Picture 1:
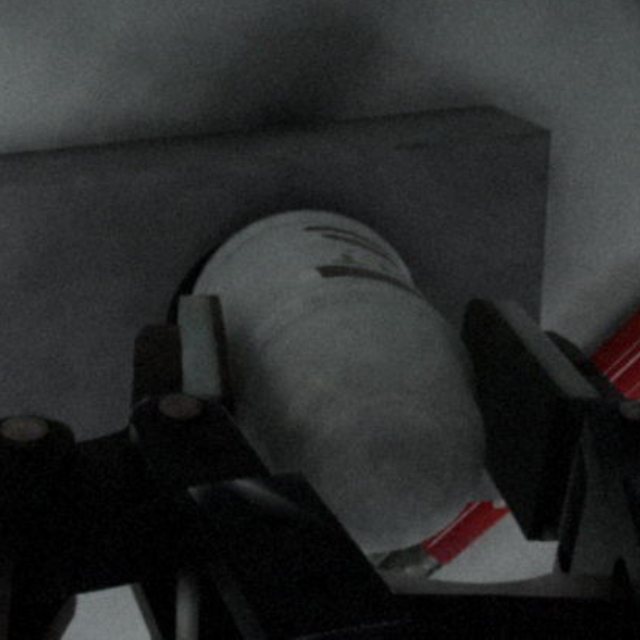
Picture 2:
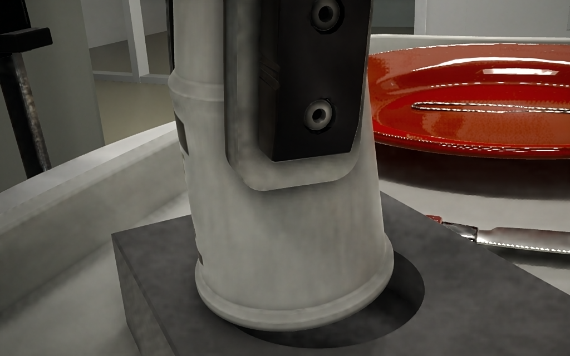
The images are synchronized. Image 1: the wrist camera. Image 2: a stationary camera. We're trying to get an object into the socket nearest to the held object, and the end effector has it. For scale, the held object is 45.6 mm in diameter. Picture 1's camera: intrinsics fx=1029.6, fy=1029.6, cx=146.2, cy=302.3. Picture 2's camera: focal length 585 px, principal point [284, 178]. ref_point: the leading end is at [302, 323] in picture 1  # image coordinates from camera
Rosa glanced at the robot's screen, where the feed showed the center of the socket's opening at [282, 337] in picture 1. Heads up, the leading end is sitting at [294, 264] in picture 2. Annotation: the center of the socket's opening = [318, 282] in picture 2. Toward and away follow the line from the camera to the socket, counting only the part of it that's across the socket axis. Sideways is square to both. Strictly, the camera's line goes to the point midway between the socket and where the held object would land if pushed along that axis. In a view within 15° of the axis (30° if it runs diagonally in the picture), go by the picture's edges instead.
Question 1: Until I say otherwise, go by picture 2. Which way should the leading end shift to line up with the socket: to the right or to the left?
Right
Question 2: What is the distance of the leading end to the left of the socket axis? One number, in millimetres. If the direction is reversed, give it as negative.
5.5
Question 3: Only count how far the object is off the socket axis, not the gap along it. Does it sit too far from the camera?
Yes.
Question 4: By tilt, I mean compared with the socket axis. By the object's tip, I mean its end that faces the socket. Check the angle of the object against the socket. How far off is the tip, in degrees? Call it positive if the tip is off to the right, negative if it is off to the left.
+4°
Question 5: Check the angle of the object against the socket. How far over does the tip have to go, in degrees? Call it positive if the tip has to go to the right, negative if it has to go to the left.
-4°
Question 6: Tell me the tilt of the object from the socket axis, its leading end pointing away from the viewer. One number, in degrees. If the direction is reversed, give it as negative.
6
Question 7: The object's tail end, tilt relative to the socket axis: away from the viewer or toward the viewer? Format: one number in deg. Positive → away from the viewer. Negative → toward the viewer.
-6
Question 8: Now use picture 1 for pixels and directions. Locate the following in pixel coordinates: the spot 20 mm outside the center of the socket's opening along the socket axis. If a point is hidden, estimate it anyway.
[303, 377]
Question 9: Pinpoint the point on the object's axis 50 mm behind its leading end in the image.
[354, 412]
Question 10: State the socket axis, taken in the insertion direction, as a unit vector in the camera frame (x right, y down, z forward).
[-0.07, -0.35, 0.93]
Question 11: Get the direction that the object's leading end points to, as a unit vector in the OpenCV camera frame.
[-0.01, -0.25, 0.97]
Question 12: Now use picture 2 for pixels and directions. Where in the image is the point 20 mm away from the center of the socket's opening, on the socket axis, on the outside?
[315, 204]
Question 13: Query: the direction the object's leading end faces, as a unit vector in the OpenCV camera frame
[0.12, 0.88, 0.45]
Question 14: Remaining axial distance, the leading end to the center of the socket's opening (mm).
4.4 mm
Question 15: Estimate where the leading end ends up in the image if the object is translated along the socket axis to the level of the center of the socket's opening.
[295, 281]
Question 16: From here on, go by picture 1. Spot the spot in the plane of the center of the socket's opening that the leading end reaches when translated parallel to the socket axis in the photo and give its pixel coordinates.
[297, 315]
